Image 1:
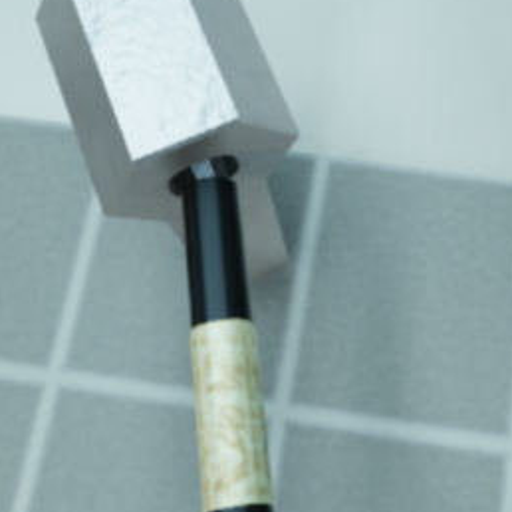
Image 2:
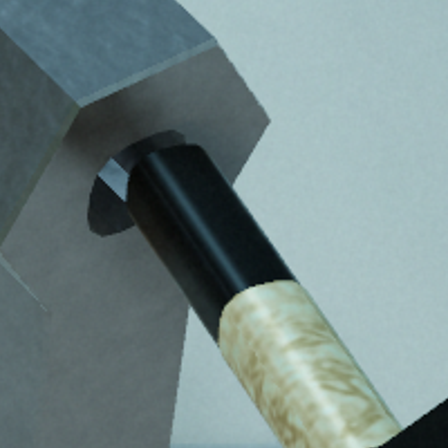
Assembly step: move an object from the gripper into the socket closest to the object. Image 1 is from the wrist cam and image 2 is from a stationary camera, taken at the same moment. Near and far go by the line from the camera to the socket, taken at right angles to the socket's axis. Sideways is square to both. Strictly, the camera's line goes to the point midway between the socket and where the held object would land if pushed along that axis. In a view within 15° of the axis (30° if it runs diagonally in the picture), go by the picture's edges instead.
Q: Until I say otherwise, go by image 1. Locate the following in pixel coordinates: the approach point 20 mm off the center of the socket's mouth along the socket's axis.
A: [259, 316]

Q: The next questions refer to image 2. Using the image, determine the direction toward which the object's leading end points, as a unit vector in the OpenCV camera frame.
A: [-0.37, -0.56, 0.74]

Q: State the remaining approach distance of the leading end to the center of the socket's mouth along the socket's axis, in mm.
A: 2.9 mm

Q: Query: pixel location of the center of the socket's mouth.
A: [137, 183]

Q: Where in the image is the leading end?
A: [165, 178]

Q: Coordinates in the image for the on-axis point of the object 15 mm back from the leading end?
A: [242, 290]

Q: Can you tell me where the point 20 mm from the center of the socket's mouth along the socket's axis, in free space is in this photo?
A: [293, 336]

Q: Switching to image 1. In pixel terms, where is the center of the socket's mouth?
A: [203, 176]

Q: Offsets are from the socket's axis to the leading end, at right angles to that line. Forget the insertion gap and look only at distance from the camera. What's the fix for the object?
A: Move it away from the camera.

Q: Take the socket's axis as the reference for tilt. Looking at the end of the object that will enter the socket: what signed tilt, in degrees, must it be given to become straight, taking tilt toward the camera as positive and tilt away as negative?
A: 7°

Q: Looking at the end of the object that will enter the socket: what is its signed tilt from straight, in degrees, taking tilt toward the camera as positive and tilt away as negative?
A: -7°

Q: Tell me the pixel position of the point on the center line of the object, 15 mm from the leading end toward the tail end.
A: [220, 299]

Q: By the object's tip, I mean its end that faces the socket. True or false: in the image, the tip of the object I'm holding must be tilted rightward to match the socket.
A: False

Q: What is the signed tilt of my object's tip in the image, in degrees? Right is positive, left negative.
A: 15°

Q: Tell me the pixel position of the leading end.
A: [210, 187]

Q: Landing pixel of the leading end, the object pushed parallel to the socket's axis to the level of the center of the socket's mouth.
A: [202, 168]

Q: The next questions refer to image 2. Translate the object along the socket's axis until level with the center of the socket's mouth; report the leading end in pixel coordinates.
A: [143, 156]

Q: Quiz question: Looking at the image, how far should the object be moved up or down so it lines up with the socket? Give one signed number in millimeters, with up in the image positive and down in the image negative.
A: -1.8 mm
